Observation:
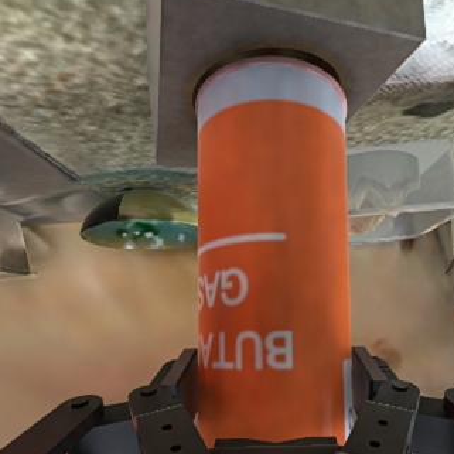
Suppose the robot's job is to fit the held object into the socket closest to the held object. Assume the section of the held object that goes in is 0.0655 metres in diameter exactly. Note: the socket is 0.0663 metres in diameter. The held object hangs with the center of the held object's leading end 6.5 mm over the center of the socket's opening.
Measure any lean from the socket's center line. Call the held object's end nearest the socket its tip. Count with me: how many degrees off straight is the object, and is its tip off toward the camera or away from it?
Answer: 4.8 degrees, away from the camera.
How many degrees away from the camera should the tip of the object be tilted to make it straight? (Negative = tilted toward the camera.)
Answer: -4.8°
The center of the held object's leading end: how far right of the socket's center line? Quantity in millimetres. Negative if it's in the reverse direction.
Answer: 1
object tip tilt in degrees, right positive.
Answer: 4.4
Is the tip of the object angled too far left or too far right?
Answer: Too far right
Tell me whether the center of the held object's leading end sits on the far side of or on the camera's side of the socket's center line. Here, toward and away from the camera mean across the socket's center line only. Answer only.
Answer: Camera's side
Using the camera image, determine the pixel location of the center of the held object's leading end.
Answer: x=271, y=114
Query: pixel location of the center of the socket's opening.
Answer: x=267, y=103
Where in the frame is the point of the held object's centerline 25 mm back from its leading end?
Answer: x=272, y=169
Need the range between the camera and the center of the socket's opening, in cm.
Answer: 18.6 cm
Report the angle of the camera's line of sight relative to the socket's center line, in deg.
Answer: 59.2
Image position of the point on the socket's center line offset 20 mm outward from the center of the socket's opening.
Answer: x=272, y=148
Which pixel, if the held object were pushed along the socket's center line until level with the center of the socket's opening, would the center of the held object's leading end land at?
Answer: x=270, y=99
